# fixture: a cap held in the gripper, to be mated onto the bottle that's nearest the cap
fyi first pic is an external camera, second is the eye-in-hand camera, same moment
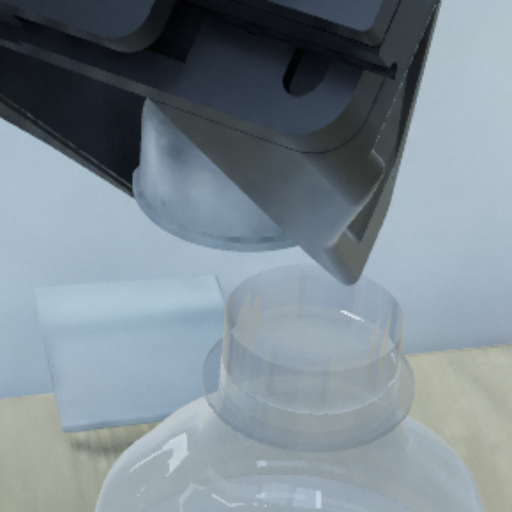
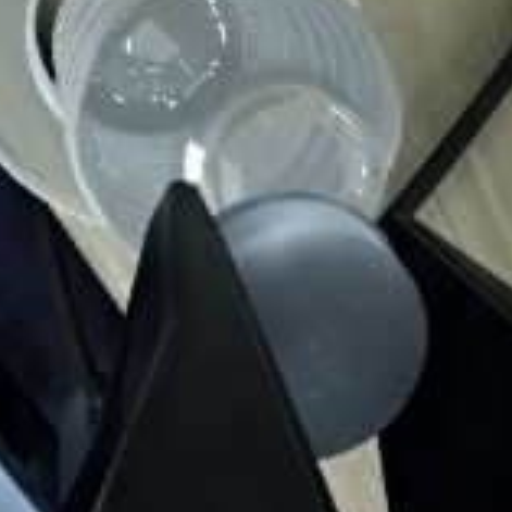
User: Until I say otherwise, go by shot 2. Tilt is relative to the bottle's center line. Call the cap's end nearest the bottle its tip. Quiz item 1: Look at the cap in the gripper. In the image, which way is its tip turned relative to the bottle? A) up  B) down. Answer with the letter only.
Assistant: A

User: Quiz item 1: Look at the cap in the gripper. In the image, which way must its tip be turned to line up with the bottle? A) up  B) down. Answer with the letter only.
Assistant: B

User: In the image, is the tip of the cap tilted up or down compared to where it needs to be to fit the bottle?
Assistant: up

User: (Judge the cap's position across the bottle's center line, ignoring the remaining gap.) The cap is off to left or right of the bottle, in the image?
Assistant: Left

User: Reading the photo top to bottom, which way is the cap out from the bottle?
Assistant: Toward the bottom

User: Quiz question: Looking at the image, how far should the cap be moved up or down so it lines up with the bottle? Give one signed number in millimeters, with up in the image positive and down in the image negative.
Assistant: +7.6 mm

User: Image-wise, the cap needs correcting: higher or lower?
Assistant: Higher
